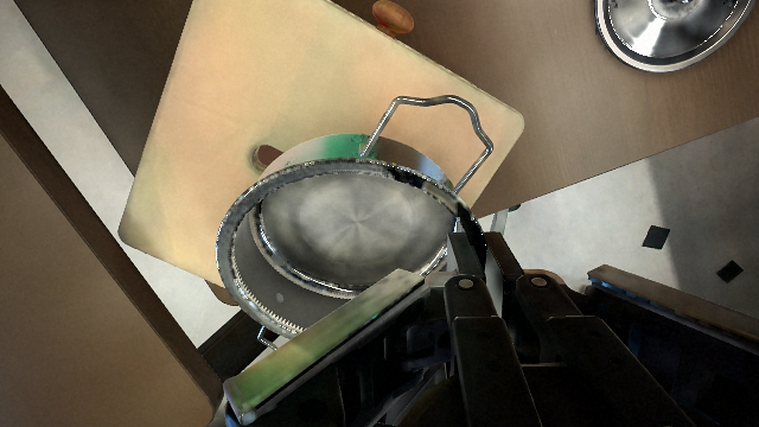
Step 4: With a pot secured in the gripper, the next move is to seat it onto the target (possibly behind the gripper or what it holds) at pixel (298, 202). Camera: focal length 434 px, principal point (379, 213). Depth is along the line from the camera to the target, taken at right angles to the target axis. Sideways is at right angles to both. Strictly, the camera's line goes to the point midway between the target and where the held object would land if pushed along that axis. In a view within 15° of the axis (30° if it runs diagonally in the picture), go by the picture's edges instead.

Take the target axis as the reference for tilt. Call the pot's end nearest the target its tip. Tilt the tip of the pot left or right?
Right
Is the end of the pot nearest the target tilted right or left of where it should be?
left
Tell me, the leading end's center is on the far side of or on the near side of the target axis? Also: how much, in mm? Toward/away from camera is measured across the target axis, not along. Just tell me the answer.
12.6 mm to the near side
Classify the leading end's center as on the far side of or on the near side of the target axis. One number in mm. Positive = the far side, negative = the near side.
-12.6
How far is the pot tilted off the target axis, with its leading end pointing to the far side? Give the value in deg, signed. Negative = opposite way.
-13.6
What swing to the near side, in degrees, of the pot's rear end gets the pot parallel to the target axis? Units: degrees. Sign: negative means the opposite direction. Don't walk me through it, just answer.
13.6
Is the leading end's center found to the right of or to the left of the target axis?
right
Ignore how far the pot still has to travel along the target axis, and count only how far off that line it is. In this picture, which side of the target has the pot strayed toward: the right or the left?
It has strayed toward the right.
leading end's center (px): (356, 221)
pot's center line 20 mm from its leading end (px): (354, 254)
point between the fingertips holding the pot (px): (472, 254)
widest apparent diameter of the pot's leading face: 201 px
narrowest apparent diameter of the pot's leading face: 154 px
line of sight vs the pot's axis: 39.9 degrees
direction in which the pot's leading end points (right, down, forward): [0.00, -0.63, 0.78]
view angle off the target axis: 25.3 degrees
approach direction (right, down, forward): [0.03, -0.40, 0.92]
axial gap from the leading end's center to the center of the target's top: 25.1 mm
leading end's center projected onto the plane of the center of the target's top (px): (360, 199)
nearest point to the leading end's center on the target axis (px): (287, 224)
